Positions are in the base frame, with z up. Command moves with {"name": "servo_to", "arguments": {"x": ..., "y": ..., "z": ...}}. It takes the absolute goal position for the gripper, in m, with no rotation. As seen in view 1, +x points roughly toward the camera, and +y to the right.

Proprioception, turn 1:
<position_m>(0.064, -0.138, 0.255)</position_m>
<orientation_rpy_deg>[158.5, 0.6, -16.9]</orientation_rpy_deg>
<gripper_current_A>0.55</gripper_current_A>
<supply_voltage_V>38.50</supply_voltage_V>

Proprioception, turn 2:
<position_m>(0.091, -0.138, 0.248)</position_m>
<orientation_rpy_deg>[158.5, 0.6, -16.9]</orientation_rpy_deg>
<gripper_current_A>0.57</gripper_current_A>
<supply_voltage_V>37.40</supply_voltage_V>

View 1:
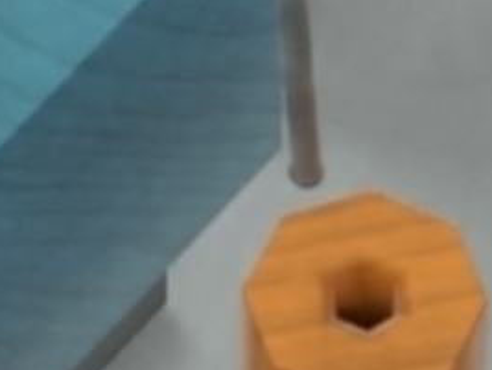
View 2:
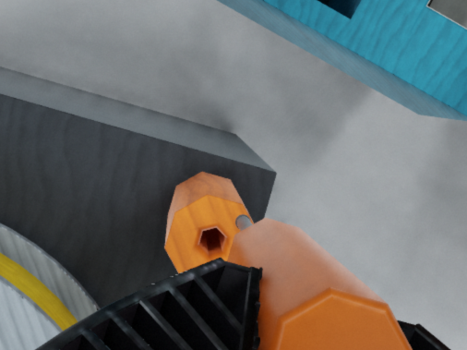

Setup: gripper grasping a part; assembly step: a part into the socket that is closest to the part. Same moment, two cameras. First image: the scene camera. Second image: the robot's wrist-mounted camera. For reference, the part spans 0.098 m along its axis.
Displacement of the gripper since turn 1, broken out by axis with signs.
(0.027, 0.000, -0.007)
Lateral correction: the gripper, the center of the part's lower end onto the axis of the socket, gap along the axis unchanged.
{"name": "servo_to", "arguments": {"x": 0.098, "y": -0.131, "z": 0.248}}
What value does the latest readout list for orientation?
[158.5, 0.6, -16.9]
